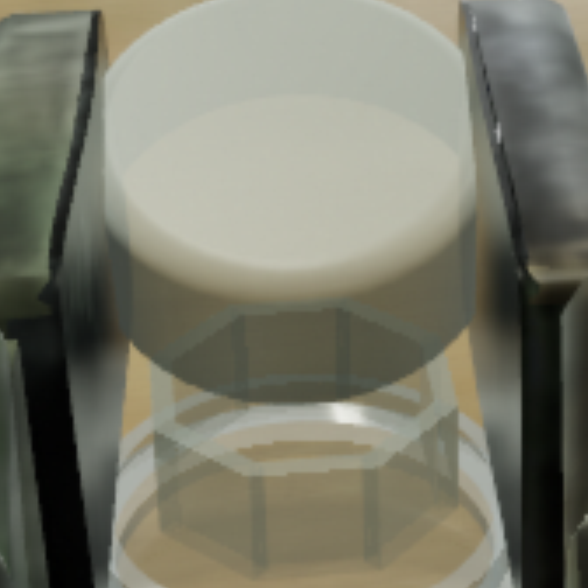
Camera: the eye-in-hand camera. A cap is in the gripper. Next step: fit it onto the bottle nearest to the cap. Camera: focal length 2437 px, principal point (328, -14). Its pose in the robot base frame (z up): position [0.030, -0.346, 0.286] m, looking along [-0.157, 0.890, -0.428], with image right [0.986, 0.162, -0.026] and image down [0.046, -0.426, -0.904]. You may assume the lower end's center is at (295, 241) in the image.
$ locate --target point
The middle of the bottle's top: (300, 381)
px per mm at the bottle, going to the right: 15.9
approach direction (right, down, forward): [0.03, 0.90, 0.43]
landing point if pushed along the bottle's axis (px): (298, 339)
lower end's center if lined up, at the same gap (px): (297, 281)
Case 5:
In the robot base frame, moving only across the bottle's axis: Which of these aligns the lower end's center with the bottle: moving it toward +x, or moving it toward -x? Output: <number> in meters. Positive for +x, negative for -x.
0.0009
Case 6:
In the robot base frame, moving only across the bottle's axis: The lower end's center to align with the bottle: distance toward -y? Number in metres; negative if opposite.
0.0046
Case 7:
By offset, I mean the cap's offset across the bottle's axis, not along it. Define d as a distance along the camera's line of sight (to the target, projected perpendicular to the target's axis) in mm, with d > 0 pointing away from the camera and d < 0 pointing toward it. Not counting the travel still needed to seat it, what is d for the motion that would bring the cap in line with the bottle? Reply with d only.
-4.7
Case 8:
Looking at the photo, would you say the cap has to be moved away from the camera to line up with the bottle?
No
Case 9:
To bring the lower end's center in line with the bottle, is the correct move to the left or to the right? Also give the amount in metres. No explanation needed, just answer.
0.0000 m
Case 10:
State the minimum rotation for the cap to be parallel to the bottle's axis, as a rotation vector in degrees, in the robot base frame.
[-19, -3, 0]
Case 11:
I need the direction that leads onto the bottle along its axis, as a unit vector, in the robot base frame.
[0.00, 0.00, -1.00]
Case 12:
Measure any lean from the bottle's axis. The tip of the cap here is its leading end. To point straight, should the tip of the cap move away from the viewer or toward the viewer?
toward
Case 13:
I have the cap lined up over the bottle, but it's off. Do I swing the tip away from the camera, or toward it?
Toward the camera.
